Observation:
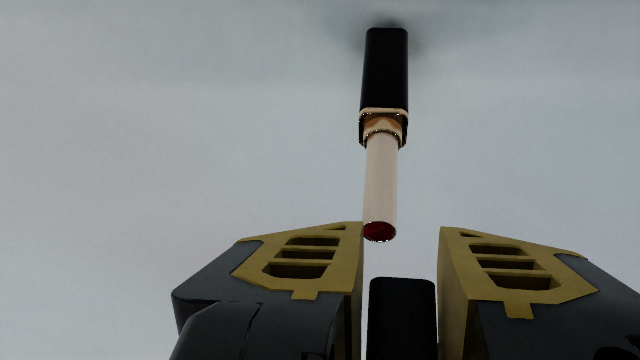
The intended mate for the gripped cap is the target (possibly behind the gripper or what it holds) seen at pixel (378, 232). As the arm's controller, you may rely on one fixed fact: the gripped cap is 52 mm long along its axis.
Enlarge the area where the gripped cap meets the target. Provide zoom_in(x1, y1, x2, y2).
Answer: zoom_in(310, 140, 530, 360)
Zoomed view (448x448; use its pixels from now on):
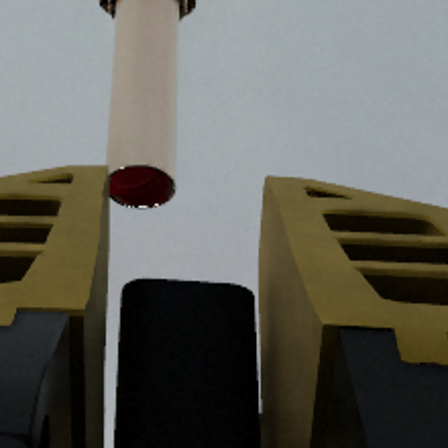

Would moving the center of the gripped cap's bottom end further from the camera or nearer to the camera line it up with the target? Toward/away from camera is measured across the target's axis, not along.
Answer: further

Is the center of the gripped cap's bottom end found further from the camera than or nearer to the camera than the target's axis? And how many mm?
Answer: nearer, 2.2 mm

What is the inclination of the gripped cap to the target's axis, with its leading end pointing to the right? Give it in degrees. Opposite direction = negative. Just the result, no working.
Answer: 0

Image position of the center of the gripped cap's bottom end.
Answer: (184, 316)

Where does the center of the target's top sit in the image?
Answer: (140, 187)

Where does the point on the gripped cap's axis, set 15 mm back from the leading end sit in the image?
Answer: (184, 439)

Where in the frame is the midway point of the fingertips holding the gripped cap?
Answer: (184, 224)

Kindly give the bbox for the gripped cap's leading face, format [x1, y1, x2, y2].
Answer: [118, 276, 258, 354]

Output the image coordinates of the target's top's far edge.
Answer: (140, 209)

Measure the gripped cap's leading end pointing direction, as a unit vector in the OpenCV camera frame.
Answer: [0.10, -0.73, 0.67]

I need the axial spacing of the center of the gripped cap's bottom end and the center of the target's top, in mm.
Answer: 19.9 mm

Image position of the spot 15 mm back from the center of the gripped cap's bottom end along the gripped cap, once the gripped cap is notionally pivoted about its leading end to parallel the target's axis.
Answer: (184, 439)

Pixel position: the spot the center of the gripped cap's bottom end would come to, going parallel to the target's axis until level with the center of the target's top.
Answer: (186, 178)

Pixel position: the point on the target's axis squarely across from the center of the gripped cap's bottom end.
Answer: (134, 324)
